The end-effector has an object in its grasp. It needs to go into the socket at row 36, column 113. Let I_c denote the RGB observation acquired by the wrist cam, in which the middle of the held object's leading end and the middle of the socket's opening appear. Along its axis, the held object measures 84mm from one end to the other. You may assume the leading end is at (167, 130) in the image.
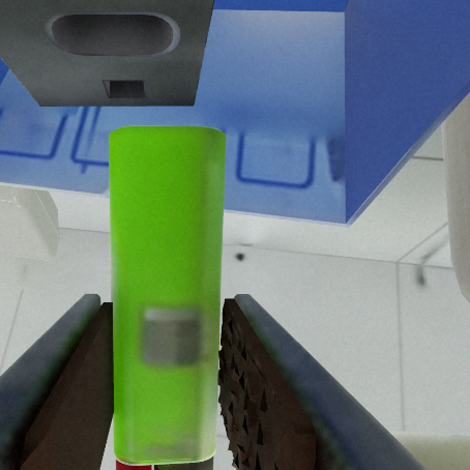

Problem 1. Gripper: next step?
Move the object 11.5 mm to the left and 5.0 mm further from the camera. Then slide it straight in.
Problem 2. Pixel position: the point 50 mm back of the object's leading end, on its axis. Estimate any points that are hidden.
(166, 357)
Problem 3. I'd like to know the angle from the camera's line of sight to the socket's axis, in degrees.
61 deg
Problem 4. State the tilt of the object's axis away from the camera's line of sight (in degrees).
72 deg
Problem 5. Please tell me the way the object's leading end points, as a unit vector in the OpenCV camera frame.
[0.00, -0.99, -0.11]
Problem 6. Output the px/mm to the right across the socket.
4.6
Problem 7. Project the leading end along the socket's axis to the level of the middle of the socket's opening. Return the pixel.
(167, 24)
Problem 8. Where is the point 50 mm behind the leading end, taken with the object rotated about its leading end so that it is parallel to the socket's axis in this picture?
(168, 358)
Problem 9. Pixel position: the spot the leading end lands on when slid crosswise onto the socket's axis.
(115, 137)
